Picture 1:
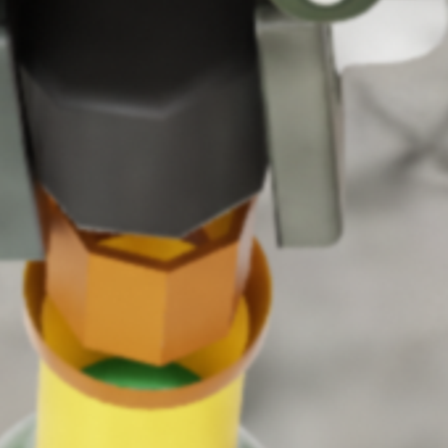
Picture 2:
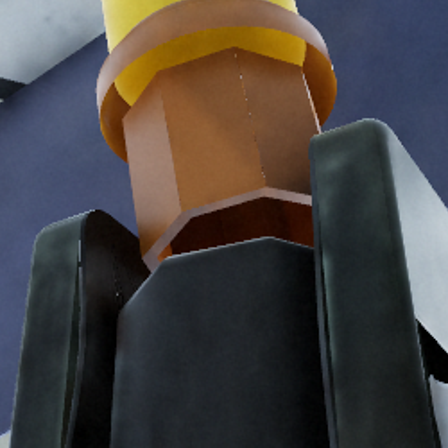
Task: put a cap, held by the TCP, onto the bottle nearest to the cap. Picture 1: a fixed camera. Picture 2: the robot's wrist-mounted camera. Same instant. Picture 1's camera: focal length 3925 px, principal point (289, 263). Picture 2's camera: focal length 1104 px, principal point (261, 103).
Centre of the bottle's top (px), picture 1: (155, 185)
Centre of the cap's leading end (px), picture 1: (154, 148)
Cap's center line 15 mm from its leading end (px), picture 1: (142, 51)
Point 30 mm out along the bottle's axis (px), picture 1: (167, 10)
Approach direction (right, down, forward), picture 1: [-0.07, 0.56, 0.83]
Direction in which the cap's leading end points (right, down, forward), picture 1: [0.06, 0.62, 0.78]
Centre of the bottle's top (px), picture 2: (249, 250)
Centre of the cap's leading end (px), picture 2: (256, 303)
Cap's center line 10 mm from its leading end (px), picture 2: (260, 399)
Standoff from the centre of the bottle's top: 6.2 mm
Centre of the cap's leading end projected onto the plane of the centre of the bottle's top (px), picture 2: (245, 250)
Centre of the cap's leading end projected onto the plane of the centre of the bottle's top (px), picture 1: (151, 182)

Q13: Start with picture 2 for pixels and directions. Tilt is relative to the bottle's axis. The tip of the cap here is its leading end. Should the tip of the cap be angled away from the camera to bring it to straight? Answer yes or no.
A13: no

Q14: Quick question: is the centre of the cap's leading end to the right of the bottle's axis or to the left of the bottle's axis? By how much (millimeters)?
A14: 0.4 mm left
